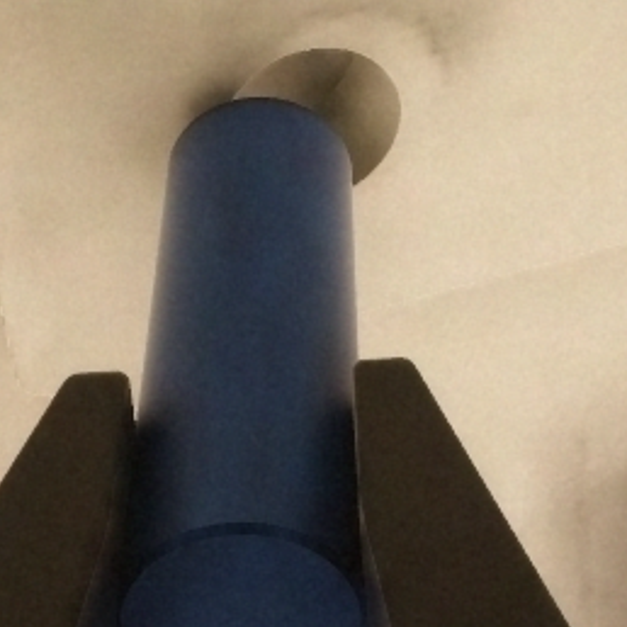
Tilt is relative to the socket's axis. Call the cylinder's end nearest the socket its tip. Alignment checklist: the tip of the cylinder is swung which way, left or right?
right
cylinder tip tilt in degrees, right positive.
13
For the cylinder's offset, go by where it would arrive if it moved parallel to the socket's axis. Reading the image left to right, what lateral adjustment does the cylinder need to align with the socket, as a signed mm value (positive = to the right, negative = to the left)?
+5.7 mm
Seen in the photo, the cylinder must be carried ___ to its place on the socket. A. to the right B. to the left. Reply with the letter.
A
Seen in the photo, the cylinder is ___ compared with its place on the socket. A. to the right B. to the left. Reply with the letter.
B
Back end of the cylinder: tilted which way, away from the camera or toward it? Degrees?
Toward the camera, 8°
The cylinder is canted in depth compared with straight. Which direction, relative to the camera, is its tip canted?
Away from the camera
